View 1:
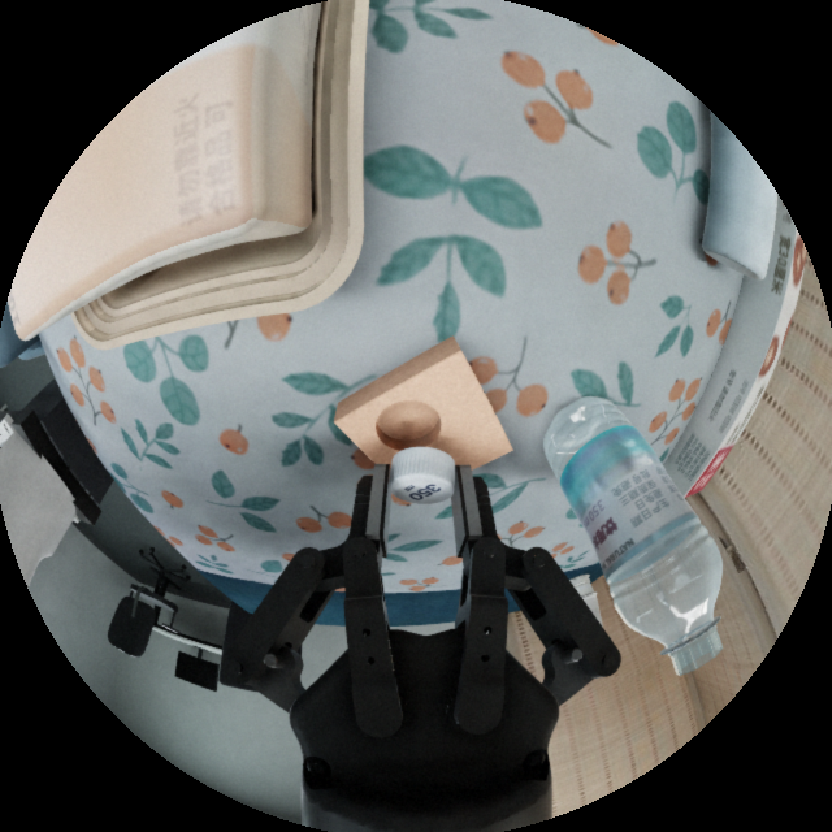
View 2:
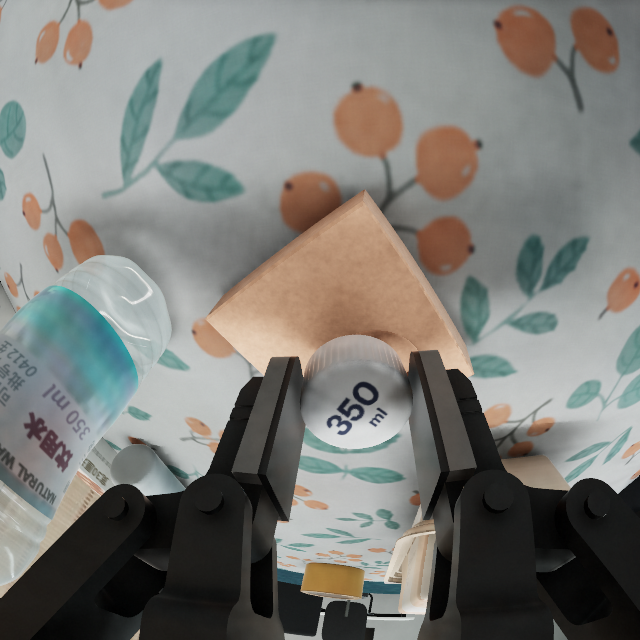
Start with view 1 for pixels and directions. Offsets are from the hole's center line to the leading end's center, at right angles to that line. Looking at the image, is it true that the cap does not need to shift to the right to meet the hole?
Yes
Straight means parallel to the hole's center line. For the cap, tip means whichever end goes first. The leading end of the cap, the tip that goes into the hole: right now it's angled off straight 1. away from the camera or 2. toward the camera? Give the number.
2
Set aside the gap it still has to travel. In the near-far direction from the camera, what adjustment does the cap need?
Move it nearer the camera.
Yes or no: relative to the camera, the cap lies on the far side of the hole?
Yes
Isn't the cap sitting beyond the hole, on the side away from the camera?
Yes
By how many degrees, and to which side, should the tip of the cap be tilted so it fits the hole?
10° to the left
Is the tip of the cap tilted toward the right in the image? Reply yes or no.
yes
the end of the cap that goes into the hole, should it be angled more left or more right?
left
